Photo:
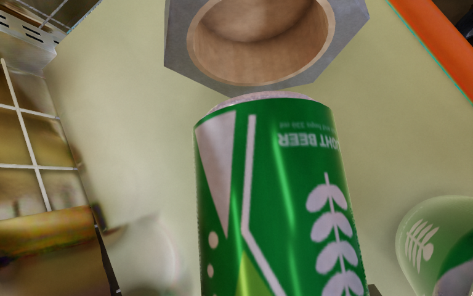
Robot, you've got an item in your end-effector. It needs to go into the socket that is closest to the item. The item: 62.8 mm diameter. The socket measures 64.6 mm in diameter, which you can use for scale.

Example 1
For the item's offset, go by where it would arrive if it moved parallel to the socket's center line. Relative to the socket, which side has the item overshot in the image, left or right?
Left
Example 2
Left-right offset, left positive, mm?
4.4 mm
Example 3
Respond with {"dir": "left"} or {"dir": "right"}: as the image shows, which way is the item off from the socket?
{"dir": "left"}
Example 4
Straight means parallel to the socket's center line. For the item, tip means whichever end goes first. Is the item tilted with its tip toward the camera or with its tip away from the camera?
It's tilted 6° with its tip toward the camera.
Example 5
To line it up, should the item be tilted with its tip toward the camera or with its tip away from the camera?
Tilt it 6° with its tip away from the camera.
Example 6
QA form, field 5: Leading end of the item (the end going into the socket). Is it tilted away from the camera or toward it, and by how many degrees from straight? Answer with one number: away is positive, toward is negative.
-6°
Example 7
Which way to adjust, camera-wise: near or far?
Near.
